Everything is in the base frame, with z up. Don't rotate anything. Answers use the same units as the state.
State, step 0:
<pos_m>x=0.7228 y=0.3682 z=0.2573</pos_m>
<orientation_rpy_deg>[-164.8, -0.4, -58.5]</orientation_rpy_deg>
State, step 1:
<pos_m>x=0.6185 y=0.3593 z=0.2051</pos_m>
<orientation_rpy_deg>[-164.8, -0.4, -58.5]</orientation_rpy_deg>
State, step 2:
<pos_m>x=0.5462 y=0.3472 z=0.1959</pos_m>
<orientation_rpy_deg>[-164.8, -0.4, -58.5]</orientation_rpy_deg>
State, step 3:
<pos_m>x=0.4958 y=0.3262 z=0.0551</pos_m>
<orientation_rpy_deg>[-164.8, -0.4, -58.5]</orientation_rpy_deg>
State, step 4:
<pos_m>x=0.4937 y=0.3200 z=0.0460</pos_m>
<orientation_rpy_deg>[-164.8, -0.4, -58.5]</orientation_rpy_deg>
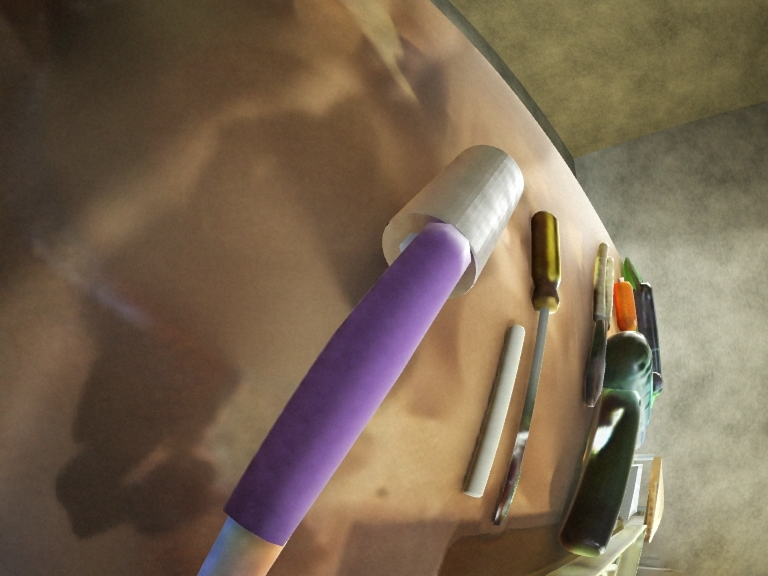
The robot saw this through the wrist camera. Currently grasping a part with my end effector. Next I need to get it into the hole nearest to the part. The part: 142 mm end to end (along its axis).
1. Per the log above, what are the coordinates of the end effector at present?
x=0.4937 y=0.3200 z=0.0460
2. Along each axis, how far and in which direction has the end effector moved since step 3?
x=-0.0021 y=-0.0062 z=-0.0091
